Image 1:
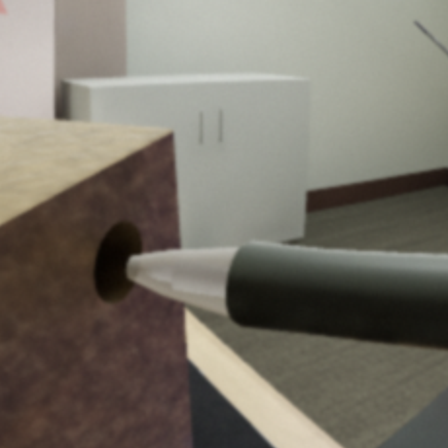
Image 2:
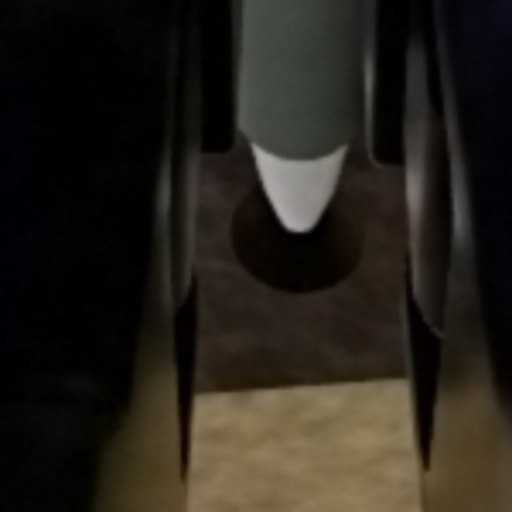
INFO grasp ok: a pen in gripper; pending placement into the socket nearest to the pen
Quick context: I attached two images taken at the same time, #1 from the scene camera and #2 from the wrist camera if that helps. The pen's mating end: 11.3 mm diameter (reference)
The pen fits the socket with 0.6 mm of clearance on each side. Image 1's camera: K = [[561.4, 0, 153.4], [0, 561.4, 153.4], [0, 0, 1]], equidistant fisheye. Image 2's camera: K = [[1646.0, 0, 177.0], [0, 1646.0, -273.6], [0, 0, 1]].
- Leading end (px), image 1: (133, 267)
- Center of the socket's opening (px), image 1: (119, 262)
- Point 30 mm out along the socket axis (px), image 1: (318, 304)
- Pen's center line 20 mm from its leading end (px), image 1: (262, 285)
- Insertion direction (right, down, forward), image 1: [-0.86, -0.09, 0.51]
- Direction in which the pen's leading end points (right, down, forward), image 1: [-0.85, -0.02, 0.52]
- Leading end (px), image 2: (299, 214)
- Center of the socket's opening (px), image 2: (298, 232)
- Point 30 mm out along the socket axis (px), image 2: (300, 16)
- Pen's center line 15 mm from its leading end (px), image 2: (299, 122)
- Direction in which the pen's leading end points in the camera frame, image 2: [0.05, 0.73, 0.68]
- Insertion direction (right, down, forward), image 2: [0.04, 0.78, 0.63]
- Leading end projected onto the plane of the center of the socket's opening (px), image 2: (298, 229)
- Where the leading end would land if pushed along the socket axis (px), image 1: (119, 264)
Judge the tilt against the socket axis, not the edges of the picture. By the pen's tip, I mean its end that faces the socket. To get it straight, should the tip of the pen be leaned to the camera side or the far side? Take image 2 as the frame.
Lean it 4.2° to the camera side.
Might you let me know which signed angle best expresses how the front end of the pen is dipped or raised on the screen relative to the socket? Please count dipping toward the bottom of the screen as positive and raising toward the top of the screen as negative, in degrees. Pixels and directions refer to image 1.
+3.8°
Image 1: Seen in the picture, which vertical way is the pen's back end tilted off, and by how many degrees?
Up, 3.8°
